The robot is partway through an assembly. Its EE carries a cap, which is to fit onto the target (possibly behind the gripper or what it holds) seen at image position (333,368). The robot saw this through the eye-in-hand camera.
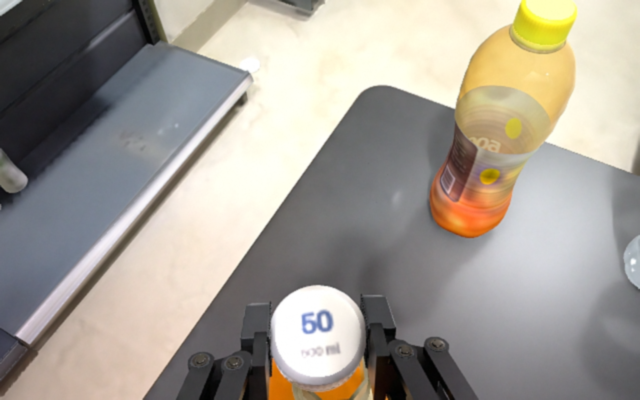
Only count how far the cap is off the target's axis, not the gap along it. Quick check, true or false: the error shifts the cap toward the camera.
False
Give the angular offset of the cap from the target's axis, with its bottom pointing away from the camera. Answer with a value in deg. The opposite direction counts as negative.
7
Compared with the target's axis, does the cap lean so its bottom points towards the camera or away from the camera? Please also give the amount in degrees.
away, 7°
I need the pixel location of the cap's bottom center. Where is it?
[317, 343]
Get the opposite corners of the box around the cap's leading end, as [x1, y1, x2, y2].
[272, 299, 362, 392]
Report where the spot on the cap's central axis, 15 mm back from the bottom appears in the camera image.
[317, 335]
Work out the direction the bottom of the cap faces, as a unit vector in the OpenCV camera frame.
[-0.01, 0.44, 0.90]
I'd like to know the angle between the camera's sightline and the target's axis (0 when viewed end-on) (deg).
15°
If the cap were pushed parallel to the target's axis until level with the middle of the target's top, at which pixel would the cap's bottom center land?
[318, 353]
